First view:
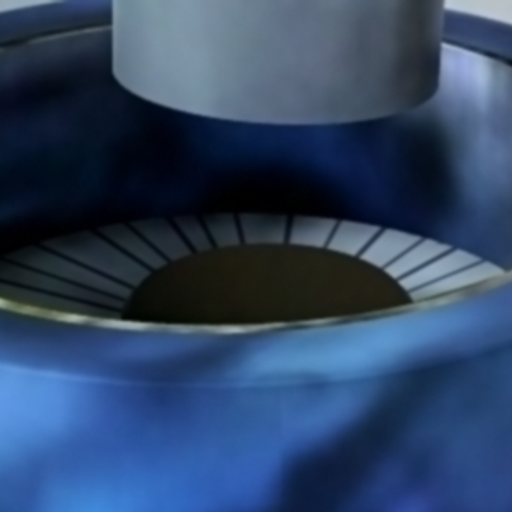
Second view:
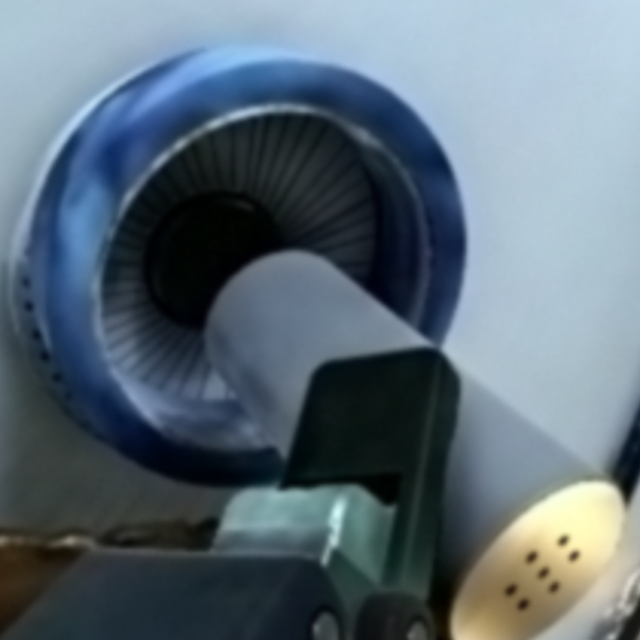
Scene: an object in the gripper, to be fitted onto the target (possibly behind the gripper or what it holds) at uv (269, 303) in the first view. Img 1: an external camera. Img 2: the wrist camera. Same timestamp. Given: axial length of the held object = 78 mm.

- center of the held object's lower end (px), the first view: [276, 73]
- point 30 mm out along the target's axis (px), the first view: [265, 15]
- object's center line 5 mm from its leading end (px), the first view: [278, 22]
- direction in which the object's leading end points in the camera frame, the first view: [-0.06, 0.89, 0.45]
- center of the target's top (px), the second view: [225, 272]
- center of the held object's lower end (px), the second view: [279, 324]
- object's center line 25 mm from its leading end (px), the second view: [342, 387]
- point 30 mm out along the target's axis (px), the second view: [282, 325]
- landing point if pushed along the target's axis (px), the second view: [237, 284]
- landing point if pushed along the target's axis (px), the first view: [278, 284]
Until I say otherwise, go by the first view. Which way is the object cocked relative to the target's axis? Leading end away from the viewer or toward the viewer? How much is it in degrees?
toward, 4.7 degrees
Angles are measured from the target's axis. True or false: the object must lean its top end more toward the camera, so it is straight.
True
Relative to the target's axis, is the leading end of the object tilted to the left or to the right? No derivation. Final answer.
left
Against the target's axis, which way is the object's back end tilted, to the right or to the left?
right
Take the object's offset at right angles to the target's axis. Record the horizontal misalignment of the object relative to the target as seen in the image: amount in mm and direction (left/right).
1.0 mm right
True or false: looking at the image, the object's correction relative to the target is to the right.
False
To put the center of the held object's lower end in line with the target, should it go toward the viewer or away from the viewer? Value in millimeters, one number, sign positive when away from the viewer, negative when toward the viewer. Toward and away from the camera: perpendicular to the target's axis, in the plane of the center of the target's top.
-4.1
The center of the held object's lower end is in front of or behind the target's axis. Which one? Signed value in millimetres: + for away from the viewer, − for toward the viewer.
4.1
